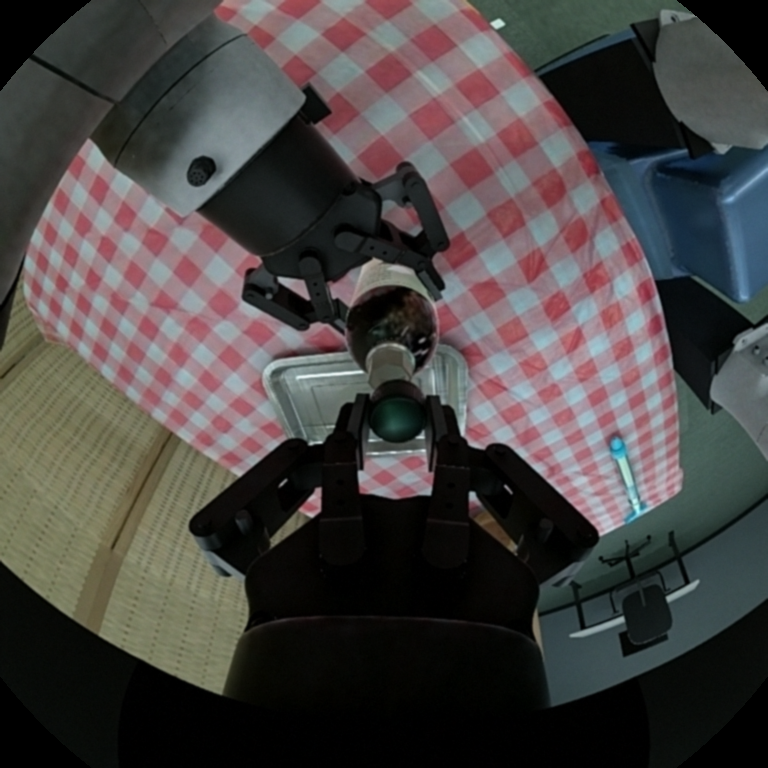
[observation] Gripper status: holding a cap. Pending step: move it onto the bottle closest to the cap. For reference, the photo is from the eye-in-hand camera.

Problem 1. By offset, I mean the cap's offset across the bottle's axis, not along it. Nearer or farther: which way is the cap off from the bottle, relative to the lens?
Farther

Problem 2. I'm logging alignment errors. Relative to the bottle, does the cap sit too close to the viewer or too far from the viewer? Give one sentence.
It sits too far from the viewer.

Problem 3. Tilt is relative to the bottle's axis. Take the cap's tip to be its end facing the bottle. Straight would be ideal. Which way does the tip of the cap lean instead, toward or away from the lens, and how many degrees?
Away from the lens, 11°

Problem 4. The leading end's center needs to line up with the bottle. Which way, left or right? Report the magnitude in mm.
5 mm left

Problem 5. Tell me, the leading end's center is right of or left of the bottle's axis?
Right
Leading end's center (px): [397, 403]
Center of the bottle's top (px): [389, 380]
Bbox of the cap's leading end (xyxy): [370, 378, 425, 426]
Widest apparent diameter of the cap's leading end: 55 px
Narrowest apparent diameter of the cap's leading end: 47 px
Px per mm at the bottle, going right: 1.8
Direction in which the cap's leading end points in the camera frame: [0.05, -0.46, 0.89]

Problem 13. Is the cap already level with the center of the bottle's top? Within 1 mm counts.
No
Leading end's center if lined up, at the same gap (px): [389, 392]
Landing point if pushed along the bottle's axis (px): [398, 391]
